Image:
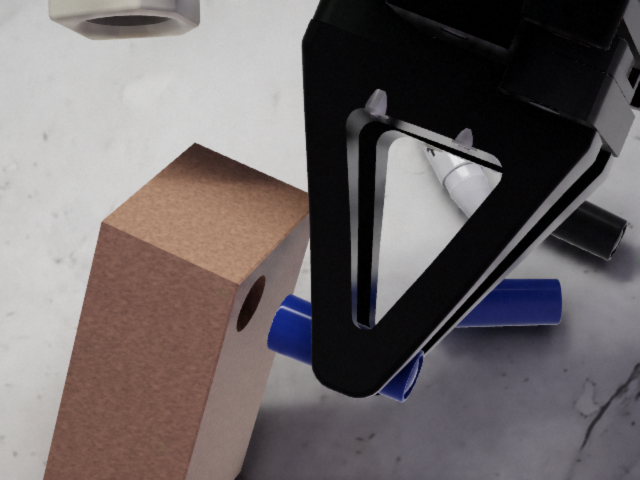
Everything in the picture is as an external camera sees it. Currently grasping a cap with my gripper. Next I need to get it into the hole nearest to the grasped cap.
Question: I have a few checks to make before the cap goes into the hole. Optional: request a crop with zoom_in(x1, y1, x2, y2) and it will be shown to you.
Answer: zoom_in(190, 120, 500, 430)
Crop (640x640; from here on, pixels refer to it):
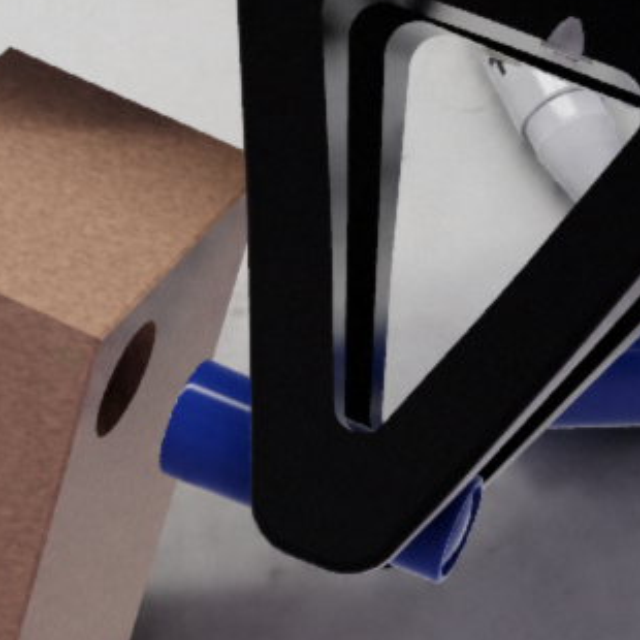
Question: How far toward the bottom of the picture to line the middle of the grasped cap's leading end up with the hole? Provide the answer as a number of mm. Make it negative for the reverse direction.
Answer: -1.0
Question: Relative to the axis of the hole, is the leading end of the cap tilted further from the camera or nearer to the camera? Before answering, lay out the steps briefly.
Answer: If it were straight, the cap would be seen about 78° from end-on
It's seen about 76° from end-on
Its tail end leans 78 - 76 = 2° nearer to the camera, so its leading end points further from the camera
=> further
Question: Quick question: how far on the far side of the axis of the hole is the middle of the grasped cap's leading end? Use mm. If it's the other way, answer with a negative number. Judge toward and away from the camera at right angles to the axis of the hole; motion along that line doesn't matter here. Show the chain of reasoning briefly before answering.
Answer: Leading end at (185, 416), hole at (126, 379)
Gap along the axis ≈ 8.5 mm
Pushed straight in, it lands at (119, 385)
Its miss has a component of 3.2 px nearer to the camera
Scale that way ≈ 2.03 px/mm
Offset = 3.2 / 2.03 = 1.6 mm
=> -1.6
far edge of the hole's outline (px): (139, 385)
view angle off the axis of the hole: 77°
